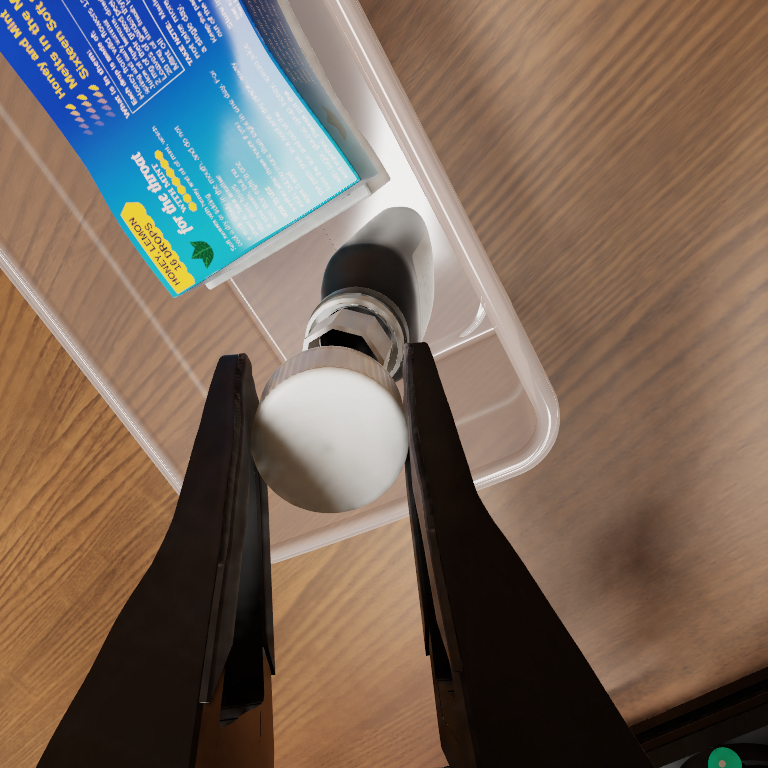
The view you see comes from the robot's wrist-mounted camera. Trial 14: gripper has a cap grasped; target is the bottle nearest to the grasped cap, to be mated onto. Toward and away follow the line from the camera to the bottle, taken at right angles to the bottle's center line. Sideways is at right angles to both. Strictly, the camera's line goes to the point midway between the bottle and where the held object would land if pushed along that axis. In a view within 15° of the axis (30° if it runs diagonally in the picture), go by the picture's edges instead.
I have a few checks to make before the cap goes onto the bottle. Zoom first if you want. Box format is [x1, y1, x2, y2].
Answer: [140, 180, 480, 520]
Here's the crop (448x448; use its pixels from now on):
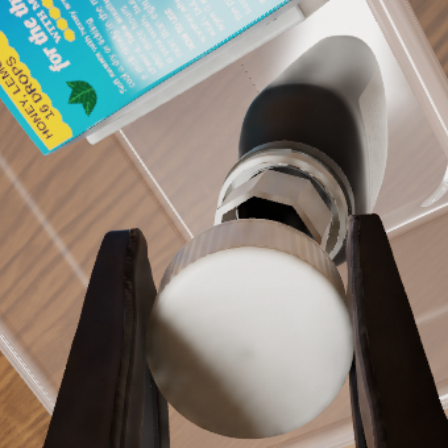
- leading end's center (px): (252, 310)
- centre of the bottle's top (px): (265, 244)
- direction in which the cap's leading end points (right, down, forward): [-0.07, -0.29, 0.96]
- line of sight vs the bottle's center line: 28.3 degrees
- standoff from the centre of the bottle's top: 39.3 mm
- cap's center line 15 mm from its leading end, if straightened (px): (224, 361)
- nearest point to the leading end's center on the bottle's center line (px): (205, 342)
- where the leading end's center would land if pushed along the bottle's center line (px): (303, 216)
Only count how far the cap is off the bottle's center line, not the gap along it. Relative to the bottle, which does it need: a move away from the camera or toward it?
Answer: away
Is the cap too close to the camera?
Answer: Yes.
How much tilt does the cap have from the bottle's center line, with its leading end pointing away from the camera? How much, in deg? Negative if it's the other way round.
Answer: 15.4
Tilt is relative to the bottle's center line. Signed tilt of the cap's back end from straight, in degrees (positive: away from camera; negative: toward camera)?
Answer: -15.4°
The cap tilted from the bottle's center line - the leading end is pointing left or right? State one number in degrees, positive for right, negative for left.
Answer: -8.2
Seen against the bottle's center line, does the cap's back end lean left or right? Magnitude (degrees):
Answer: right, 8.2 degrees
